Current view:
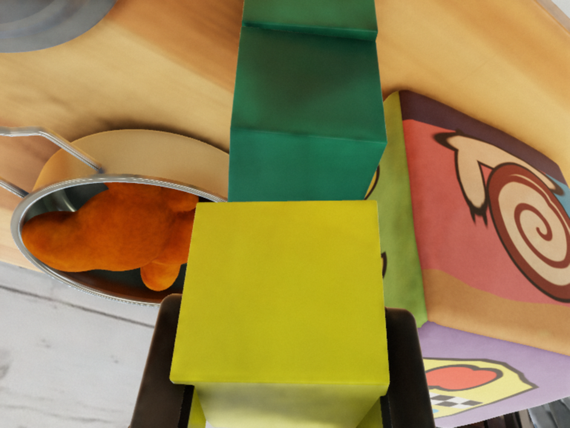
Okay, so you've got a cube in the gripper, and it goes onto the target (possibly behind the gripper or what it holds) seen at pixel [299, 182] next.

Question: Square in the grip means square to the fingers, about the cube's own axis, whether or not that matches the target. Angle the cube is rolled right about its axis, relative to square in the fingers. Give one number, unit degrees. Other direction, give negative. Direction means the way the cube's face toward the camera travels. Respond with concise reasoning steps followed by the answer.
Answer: Across its leading end, its midline runs from (213, 247) to (371, 246)
Square in the fingers, that would run from (212, 242) to (370, 251)
So it's rolled about 7° left
Final answer: -7
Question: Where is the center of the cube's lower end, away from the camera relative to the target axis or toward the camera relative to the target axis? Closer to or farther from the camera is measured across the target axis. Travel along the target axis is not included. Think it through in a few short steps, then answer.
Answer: Leading end at (291, 246), target at (299, 182)
Gap along the axis ≈ 17.3 mm
Pushed straight on, it lands at (292, 171)
Its miss has a component of 10.9 px toward the camera
Scale that way ≈ 3.0 px/mm
Offset = 10.9 / 3.0 = 3.6 mm
Final answer: Toward
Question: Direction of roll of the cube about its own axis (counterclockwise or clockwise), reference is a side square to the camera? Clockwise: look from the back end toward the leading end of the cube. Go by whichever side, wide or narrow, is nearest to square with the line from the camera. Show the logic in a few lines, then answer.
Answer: Across its leading end, its midline runs from (213, 247) to (371, 246)
Square to the camera, that would run from (212, 244) to (370, 249)
So it's rolled about 5° counterclockwise
Final answer: Counterclockwise
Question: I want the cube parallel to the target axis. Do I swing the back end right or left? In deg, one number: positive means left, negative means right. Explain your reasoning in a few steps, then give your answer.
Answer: Leading end at (291, 246)
20 mm back along its center line: (287, 355)
If it were straight, that would be at (289, 354)
The difference has a component of 2.0 px left
At about 6.2 px/mm, that's 2.0 / 6.2 = 0.3 mm
Its back end leans asin(0.3 / 20) = 1° that way, so its leading end points right
Final answer: -1
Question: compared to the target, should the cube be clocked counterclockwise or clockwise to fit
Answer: clockwise
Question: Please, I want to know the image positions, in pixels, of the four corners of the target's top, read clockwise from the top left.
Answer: (229, 127), (389, 142), (354, 225), (226, 215)
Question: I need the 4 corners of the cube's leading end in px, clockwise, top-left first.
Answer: (195, 202), (377, 199), (366, 282), (226, 282)
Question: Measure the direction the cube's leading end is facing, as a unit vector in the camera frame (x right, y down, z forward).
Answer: [0.04, -0.84, 0.54]
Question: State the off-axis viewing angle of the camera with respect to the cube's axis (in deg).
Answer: 61°
